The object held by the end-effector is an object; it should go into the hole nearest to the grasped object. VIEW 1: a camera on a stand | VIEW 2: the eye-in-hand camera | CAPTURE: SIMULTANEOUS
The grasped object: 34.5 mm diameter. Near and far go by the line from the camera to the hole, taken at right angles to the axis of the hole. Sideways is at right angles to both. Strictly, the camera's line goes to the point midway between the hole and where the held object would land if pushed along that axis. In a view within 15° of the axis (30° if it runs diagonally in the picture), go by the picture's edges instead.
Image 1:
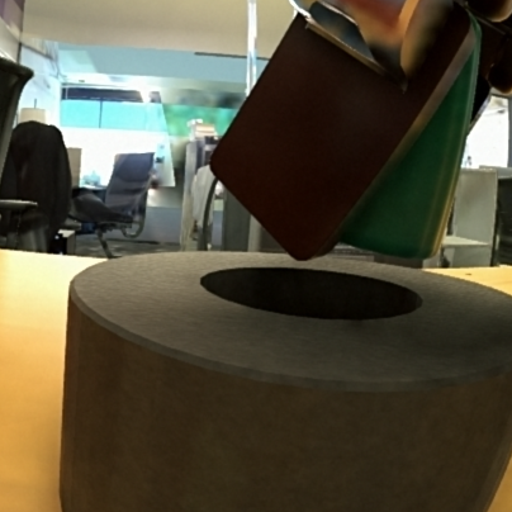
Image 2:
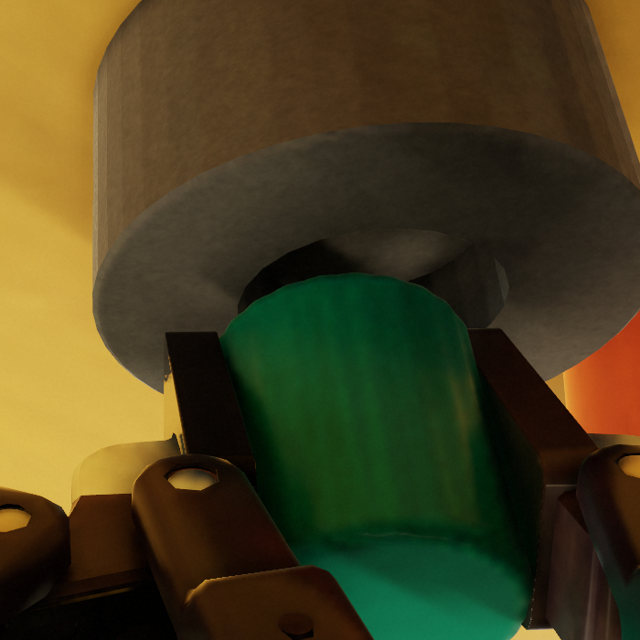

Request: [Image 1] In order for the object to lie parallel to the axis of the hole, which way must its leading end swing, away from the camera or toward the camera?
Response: toward
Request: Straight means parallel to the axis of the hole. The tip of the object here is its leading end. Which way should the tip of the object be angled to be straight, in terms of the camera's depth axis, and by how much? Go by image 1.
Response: Toward the camera, 4°
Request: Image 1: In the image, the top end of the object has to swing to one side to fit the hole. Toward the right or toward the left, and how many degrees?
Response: Toward the left, 12°
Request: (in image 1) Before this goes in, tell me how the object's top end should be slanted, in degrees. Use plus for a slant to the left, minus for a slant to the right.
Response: +12°
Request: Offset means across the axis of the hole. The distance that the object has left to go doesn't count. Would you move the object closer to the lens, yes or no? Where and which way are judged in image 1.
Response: Yes
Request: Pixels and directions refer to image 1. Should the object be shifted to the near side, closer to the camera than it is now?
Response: Yes
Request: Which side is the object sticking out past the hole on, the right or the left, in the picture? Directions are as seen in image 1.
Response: right
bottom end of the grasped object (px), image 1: [342, 227]
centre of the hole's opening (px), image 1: [311, 287]
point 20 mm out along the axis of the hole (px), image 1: [322, 164]
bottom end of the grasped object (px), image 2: [337, 360]
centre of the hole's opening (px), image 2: [371, 305]
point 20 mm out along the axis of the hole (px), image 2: [391, 437]
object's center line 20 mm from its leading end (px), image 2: [360, 483]
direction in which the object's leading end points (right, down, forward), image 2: [-0.01, -0.65, 0.76]
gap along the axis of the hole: 9.7 mm
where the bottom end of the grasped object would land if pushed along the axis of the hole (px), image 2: [329, 298]
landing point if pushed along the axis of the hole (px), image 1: [336, 284]
